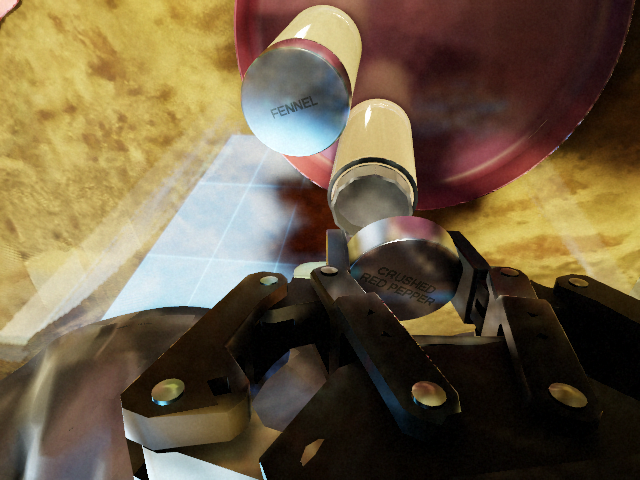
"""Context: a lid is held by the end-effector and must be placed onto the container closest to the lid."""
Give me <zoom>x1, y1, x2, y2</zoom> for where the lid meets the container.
<zoom>300, 110, 550, 360</zoom>
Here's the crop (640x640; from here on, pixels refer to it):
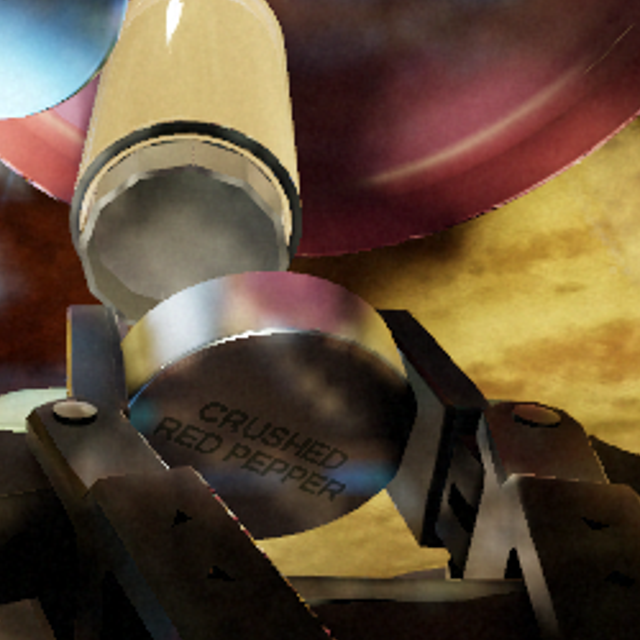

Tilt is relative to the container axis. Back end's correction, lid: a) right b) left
b

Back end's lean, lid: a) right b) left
a

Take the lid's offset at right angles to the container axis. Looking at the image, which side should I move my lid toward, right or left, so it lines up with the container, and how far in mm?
Left, 11.3 mm

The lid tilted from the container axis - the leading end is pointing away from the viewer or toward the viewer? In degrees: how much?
Toward, 2 deg

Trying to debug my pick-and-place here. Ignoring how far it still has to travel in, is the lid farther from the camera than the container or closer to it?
Closer

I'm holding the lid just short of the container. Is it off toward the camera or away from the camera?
It's off toward the camera.
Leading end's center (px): (249, 385)
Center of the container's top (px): (181, 256)
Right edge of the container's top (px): (289, 257)
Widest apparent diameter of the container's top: 210 px
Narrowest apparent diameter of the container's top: 172 px
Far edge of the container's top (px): (182, 339)
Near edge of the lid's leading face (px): (256, 270)
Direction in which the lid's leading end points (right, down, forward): [-0.01, -0.65, 0.76]
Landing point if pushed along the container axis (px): (246, 252)
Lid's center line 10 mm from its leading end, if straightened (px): (250, 431)
